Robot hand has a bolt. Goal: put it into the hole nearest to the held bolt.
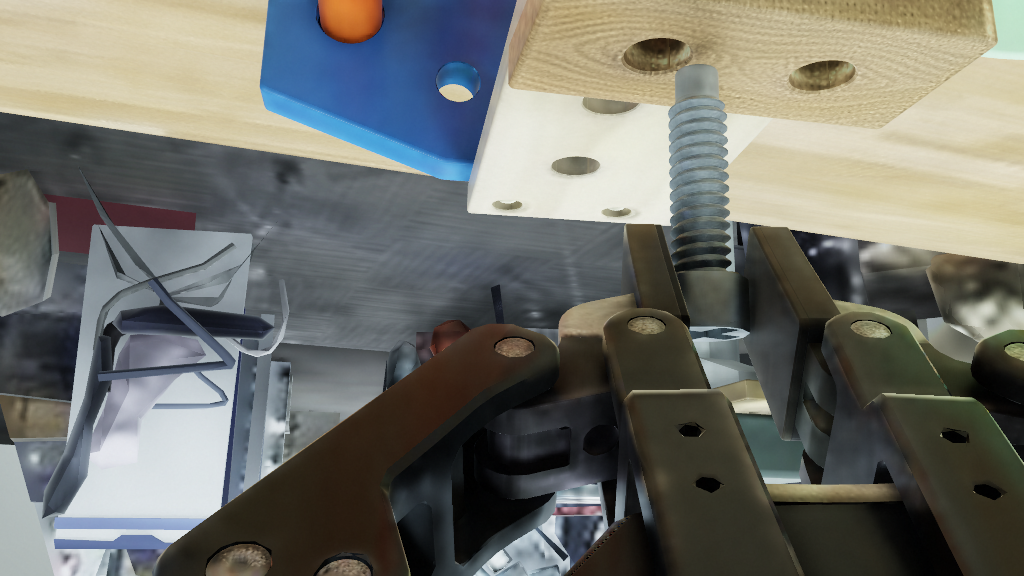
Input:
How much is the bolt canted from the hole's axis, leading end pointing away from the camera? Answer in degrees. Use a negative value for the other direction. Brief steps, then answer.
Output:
Leading end at [696, 72]
50 mm back along its center line: [702, 322]
If it were straight, that would be at [707, 319]
The difference has a component of 3.5 px away from the camera
At about 1.26 px/mm, that's 3.5 / 1.26 = 2.8 mm
Its rear end leans asin(2.8 / 50) = 3° that way, so its leading end points toward the camera
So: -3
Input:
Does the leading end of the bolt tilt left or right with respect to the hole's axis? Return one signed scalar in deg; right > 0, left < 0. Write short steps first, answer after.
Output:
Leading end at [696, 72]
50 mm back along its center line: [702, 322]
If it were straight, that would be at [707, 319]
The difference has a component of 5.4 px left
At about 5.58 px/mm, that's 5.4 / 5.58 = 1.0 mm
Its rear end leans asin(1.0 / 50) = 1° that way, so its leading end points right
So: 1
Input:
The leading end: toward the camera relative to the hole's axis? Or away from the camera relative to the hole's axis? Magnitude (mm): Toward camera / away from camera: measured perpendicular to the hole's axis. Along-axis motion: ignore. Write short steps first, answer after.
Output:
Leading end at [696, 72], hole at [657, 56]
Gap along the axis ≈ 4.4 mm
Pushed straight in, it lands at [695, 52]
Its miss has a component of 1.3 px toward the camera
Scale that way ≈ 2.57 px/mm
Offset = 1.3 / 2.57 = 0.5 mm
So: Toward, 0.5 mm
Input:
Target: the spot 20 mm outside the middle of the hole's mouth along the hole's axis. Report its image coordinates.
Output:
[660, 149]
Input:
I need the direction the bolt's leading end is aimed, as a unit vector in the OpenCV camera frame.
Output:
[0.02, -0.98, 0.21]
